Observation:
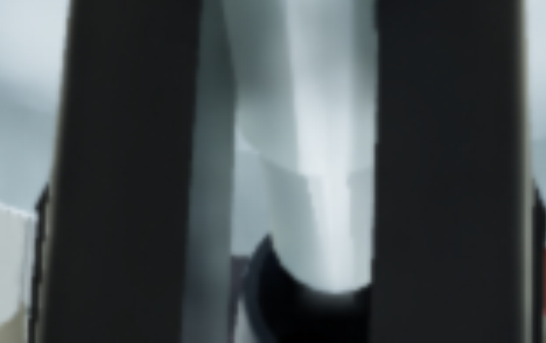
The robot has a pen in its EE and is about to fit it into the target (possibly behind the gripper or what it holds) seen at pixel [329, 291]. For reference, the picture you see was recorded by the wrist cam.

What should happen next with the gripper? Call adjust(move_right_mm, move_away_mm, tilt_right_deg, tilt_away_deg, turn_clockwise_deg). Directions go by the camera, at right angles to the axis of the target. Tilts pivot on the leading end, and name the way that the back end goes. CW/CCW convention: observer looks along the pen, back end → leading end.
adjust(0.5, -1.6, 5, 1, 0)

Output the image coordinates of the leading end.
(336, 227)

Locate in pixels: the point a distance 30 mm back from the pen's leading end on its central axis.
(322, 58)

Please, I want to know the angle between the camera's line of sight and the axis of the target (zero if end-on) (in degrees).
18°

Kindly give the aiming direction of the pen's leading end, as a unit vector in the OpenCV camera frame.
[0.06, 0.52, 0.85]

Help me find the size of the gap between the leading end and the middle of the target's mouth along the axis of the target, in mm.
9 mm
